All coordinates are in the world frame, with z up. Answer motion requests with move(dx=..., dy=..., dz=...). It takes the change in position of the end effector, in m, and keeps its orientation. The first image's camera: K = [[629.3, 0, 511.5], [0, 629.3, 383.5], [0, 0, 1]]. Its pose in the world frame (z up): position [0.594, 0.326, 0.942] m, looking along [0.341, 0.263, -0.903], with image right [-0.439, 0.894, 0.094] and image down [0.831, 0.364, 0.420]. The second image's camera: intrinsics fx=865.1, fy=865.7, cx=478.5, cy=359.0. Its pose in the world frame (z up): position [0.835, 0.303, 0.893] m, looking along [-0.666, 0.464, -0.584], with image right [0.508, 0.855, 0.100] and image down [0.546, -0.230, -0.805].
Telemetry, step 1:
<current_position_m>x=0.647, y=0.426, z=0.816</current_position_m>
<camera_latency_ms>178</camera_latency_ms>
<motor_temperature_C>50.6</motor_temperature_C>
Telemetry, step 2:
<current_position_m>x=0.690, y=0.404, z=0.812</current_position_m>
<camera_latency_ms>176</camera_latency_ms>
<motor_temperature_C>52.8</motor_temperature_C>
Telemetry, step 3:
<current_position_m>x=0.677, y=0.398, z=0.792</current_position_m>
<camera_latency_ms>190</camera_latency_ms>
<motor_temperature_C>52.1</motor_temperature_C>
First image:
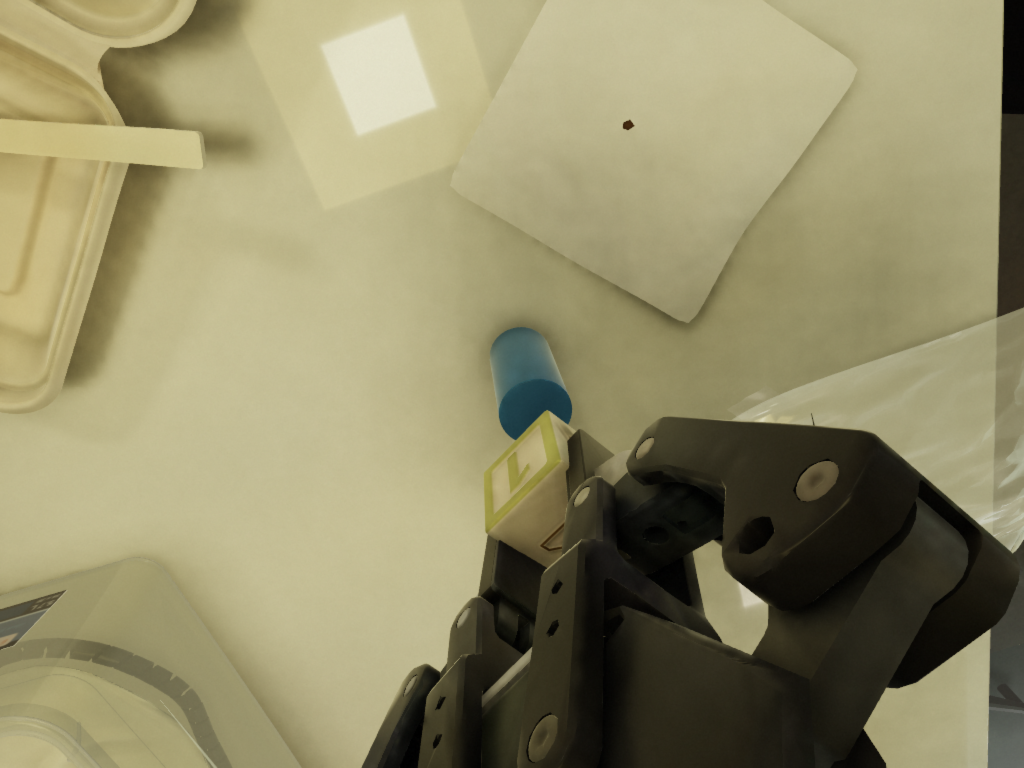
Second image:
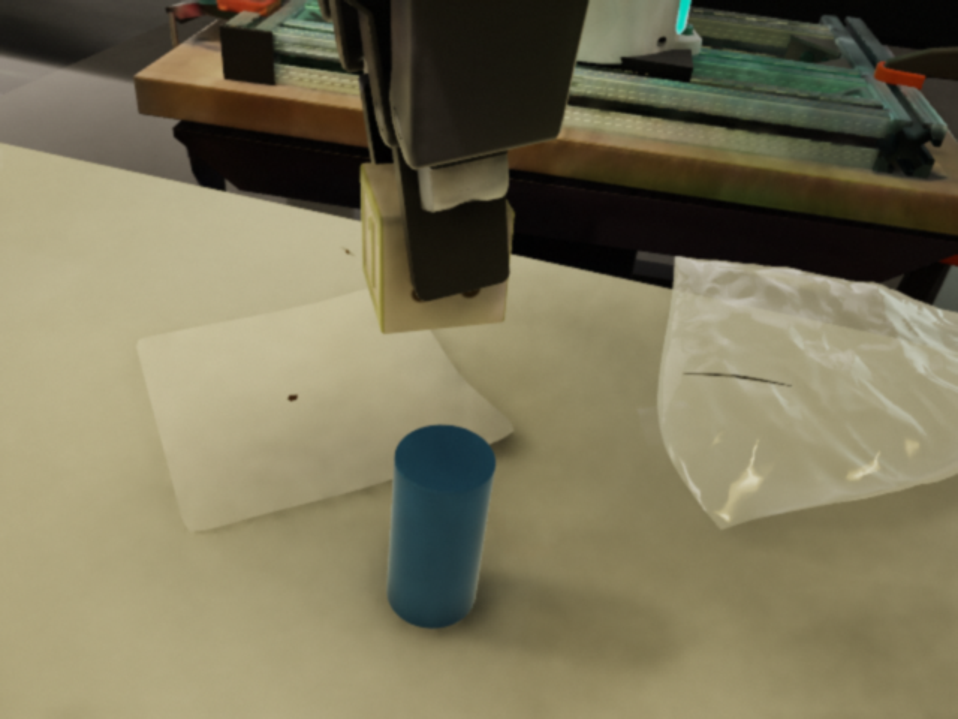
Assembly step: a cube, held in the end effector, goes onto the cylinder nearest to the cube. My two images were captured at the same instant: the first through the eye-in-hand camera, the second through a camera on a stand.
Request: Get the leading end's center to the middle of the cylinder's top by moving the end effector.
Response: move(dx=0.006, dy=0.005, dz=-0.051)
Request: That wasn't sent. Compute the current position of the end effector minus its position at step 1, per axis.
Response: x=0.030, y=-0.028, z=-0.024
